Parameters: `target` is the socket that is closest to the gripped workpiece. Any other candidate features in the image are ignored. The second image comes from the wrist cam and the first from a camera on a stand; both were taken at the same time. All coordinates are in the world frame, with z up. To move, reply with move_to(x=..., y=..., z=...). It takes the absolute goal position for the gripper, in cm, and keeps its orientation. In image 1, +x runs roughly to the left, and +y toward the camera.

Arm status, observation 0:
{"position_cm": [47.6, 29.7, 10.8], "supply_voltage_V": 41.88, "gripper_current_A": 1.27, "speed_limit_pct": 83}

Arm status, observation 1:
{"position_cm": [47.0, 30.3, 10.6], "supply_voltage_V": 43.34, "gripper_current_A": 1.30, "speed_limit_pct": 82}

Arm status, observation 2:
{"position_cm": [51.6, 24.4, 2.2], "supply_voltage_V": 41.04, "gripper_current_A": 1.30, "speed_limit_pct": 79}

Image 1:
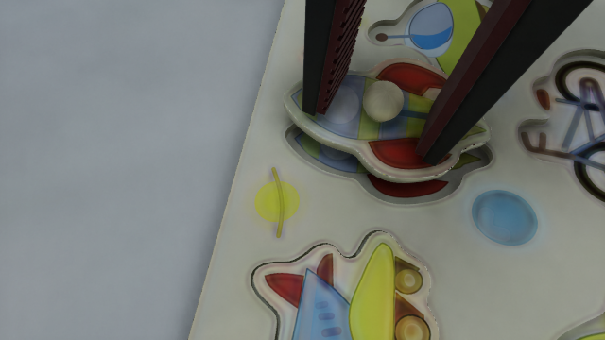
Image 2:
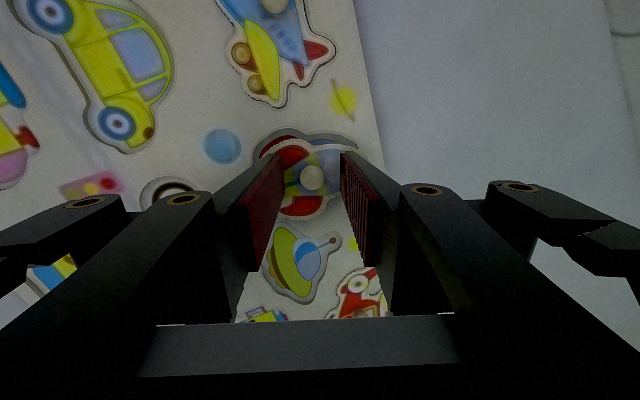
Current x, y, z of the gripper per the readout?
[51.6, 24.4, 2.2]
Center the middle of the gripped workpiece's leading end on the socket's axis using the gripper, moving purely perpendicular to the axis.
move_to(x=51.5, y=25.0, z=2.2)
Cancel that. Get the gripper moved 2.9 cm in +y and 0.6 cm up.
move_to(x=51.6, y=27.3, z=2.8)
